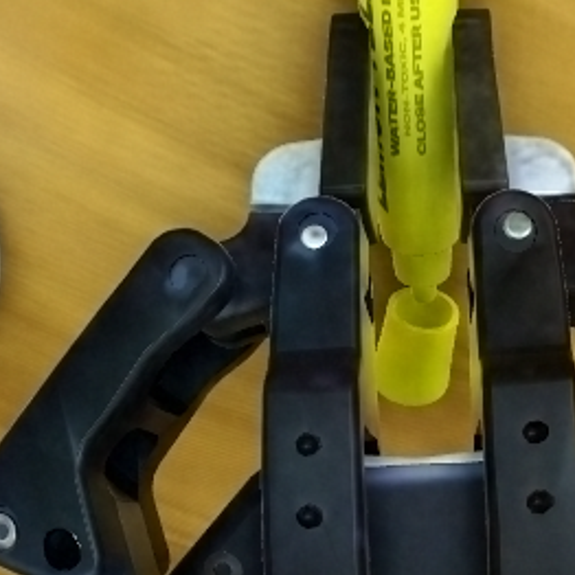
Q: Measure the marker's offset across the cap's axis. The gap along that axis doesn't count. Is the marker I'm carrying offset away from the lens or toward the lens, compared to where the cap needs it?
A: It's offset away from the lens.

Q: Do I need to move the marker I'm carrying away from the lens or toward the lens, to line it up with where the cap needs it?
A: I need to move it toward the lens.

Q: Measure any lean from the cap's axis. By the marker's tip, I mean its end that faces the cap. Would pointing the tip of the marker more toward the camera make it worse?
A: No

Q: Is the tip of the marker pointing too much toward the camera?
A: No

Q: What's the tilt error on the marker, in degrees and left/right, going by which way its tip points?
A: 11° right

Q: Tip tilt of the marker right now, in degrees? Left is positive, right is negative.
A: -11°

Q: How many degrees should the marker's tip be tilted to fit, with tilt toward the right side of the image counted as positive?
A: -11°
